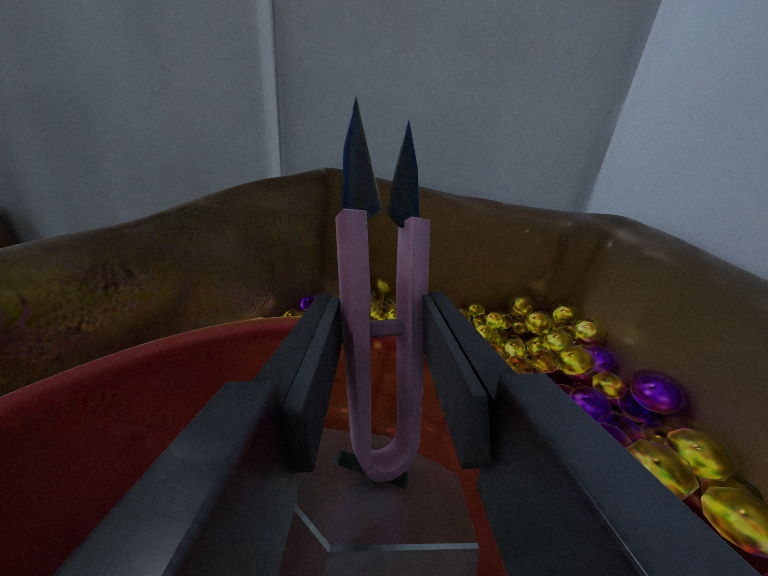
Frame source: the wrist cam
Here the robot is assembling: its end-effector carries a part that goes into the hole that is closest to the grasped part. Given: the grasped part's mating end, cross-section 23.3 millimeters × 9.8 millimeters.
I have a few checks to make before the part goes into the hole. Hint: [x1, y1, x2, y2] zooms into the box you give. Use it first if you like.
[260, 116, 720, 576]
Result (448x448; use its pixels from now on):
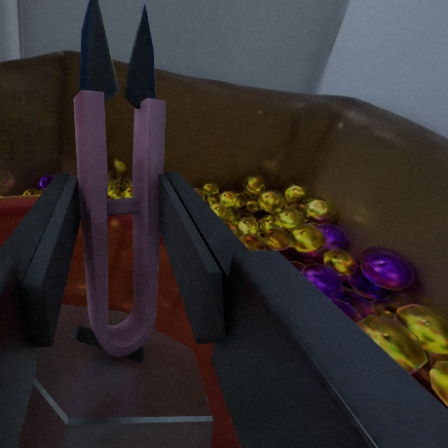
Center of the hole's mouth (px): (107, 342)
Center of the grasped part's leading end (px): (122, 344)
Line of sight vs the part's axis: 52°
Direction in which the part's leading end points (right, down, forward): [0.01, 1.00, 0.01]
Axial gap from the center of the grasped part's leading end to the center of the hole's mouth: 1.8 mm
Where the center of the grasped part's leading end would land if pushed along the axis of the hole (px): (120, 350)
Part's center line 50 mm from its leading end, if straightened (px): (152, 190)
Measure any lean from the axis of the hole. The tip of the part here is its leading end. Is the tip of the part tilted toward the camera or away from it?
away
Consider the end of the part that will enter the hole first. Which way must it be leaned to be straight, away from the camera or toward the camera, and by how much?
Toward the camera, 16°
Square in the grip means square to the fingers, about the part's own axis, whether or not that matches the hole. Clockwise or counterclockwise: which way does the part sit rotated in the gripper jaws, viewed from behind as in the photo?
Counterclockwise
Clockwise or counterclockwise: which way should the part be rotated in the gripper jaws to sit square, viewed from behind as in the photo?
Clockwise
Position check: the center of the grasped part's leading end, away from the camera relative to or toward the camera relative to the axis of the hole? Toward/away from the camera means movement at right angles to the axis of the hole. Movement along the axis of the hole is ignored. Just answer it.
Toward
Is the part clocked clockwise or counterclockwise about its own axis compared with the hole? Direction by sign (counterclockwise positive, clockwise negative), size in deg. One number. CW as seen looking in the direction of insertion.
36
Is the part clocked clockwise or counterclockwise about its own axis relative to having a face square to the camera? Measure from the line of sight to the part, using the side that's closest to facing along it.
Counterclockwise
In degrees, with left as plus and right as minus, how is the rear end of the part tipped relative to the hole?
+12°
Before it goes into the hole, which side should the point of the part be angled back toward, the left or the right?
It should be angled back toward the left.
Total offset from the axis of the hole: 5.4 mm
